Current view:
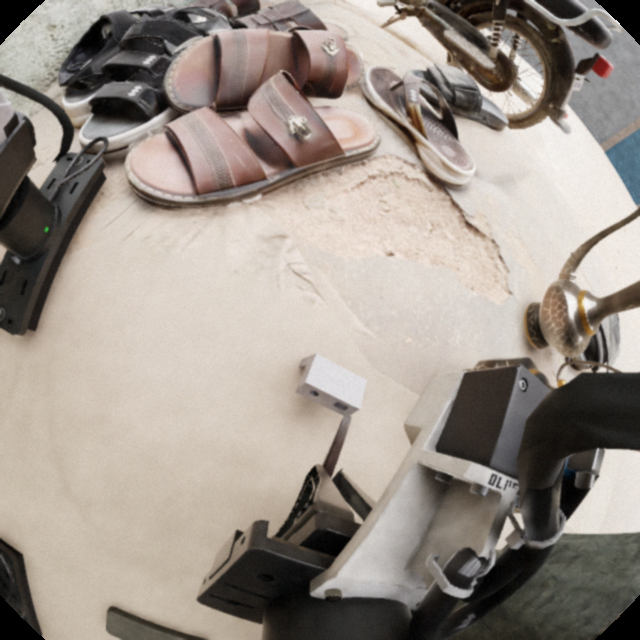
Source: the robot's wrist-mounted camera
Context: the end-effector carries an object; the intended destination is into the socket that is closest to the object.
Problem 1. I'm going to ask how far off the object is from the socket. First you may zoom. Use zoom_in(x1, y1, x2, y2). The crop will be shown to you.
zoom_in(300, 350, 400, 450)
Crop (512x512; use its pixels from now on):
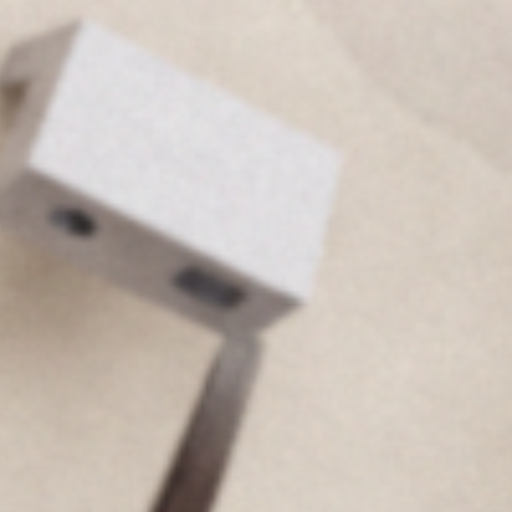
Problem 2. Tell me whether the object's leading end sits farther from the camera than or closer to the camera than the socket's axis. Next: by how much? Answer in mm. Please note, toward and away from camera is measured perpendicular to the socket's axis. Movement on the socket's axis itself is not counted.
closer, 2 mm
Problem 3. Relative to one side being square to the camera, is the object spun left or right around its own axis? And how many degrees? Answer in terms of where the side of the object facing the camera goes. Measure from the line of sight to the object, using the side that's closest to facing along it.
Hard to tell from this view: probably between 4° left and 46° right. I'd look again from closer, or from another side.
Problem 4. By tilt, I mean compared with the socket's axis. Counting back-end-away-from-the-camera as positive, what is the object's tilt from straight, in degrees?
13 degrees
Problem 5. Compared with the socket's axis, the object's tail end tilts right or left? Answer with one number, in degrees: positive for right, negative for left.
-5
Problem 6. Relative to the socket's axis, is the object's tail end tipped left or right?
left
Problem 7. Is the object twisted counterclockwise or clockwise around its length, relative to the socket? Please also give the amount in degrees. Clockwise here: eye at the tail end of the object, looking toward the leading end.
Hard to tell from this view: probably between 17° clockwise and 34° counterclockwise. A closer look or another angle would help.
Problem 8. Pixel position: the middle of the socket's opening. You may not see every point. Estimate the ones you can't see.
(208, 288)
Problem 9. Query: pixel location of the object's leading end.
(247, 333)
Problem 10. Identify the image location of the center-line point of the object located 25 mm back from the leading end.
(183, 502)
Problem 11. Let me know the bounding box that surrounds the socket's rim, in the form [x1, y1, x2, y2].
[165, 264, 253, 312]
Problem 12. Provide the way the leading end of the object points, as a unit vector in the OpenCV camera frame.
[0.37, -0.78, 0.51]
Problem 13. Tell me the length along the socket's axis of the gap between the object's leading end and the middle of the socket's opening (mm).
6 mm
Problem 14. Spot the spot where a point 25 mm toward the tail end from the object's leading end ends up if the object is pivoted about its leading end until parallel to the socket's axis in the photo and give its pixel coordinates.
(203, 497)
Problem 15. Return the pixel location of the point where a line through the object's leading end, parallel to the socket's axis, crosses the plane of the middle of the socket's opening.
(258, 294)
